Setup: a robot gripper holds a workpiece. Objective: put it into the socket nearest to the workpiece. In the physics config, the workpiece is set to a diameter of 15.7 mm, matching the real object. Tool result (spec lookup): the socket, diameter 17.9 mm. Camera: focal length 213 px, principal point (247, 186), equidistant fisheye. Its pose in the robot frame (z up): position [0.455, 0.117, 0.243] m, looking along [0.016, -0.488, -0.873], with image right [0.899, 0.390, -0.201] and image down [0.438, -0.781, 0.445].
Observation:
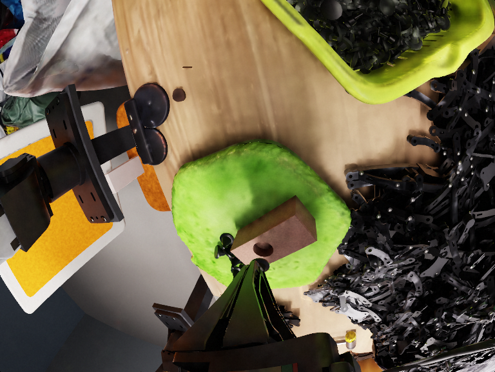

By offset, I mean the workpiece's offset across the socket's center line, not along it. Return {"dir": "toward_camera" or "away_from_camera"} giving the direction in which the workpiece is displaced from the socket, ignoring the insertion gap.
{"dir": "toward_camera"}
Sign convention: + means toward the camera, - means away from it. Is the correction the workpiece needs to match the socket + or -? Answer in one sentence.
The correction is -.
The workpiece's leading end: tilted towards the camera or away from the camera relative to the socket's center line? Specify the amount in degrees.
Away, 2 degrees
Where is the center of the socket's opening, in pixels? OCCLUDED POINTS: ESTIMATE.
(263, 249)
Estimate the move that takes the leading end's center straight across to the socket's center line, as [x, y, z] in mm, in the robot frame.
[1.4, -3.3, 0.0]
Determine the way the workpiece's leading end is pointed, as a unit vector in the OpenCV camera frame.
[0.05, -0.44, 0.90]
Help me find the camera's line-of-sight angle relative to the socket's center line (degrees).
44 degrees
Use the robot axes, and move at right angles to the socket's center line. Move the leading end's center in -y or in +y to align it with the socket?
-y
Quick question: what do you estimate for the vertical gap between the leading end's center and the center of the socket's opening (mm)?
20.7 mm
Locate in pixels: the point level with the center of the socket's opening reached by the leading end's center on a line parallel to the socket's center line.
(263, 246)
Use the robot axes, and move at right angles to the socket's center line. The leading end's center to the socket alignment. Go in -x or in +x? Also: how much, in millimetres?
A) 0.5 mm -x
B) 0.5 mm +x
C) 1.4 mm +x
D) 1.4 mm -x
C
